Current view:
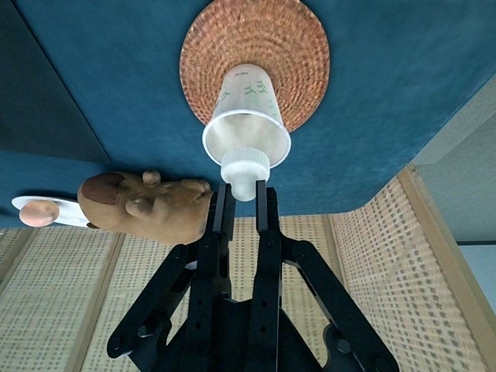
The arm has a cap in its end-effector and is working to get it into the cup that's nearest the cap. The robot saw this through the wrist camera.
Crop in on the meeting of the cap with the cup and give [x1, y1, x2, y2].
[190, 60, 350, 220]
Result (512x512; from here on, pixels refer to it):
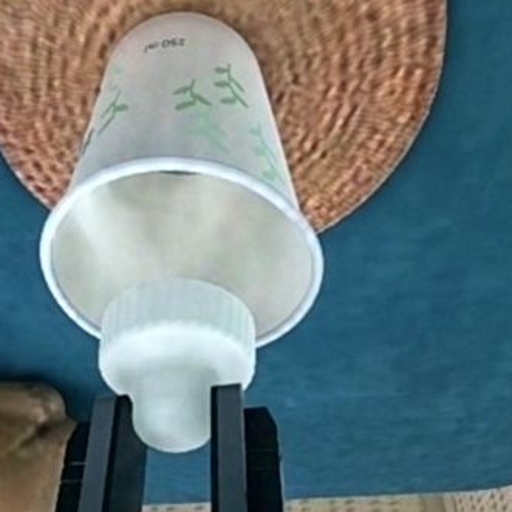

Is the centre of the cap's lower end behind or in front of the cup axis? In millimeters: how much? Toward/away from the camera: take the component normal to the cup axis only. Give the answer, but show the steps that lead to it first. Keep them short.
Leading end at (178, 330), cup at (184, 280)
Gap along the axis ≈ 14.4 mm
Pushed straight in, it lands at (179, 287)
Its miss has a component of 7.4 px away from the viewer
Scale that way ≈ 2.6 px/mm
Offset = 7.4 / 2.6 = 2.8 mm
So: behind, 2.8 mm

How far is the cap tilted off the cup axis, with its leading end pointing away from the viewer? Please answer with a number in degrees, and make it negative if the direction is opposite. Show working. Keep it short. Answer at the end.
If it were straight, the cap would be seen about 52° from end-on
It's seen about 51° from end-on
Its rear end leans 52 - 51 = 1° toward the viewer, so its leading end points away from the viewer
So: 1
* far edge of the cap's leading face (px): (178, 373)
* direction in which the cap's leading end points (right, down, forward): [0.03, -0.85, 0.52]
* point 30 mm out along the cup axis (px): (183, 375)
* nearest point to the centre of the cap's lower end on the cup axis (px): (184, 323)
